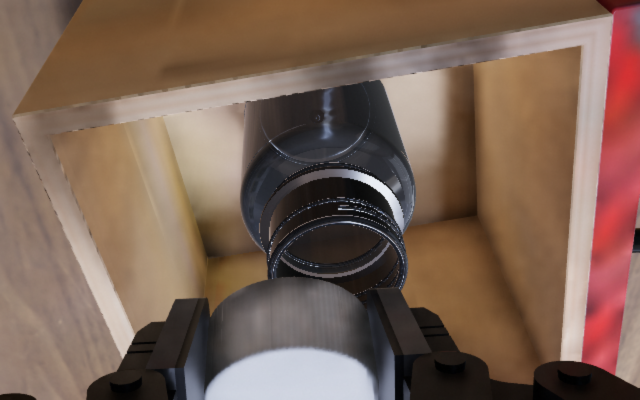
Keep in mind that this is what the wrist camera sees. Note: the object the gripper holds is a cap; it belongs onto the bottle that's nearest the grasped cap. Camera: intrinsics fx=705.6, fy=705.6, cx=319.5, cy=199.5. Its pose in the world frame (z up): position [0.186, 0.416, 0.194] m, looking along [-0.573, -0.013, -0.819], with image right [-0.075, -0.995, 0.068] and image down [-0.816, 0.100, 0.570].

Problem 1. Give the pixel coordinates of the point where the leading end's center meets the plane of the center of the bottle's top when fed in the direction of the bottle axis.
(288, 304)
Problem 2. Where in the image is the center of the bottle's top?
(338, 275)
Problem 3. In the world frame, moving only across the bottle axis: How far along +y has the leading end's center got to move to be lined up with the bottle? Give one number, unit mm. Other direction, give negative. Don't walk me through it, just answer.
-12.3
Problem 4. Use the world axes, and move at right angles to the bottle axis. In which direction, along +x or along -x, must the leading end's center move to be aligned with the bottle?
+x
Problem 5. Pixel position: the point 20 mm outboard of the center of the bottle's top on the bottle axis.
(347, 339)
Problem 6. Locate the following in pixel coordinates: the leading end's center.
(289, 331)
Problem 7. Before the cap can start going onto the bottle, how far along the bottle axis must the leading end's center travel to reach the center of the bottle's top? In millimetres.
8.8 mm
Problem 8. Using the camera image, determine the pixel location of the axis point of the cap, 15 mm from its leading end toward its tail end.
(291, 388)
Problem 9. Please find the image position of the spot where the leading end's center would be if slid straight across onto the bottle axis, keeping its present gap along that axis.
(342, 302)
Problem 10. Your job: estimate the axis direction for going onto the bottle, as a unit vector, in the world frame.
[0.00, 0.00, -1.00]
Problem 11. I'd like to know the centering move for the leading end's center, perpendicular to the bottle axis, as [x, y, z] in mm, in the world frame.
[7.3, -12.3, 0.0]
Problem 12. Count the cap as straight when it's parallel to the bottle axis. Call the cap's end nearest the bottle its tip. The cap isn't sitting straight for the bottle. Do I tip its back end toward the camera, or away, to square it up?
Toward
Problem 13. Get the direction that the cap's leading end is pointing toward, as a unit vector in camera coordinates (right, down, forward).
[-0.07, -0.66, 0.75]
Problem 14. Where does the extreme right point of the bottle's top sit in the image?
(409, 269)
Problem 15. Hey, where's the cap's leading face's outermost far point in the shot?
(295, 379)
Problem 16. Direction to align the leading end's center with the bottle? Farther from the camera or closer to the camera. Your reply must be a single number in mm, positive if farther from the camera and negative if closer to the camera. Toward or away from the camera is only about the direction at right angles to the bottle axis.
-7.5
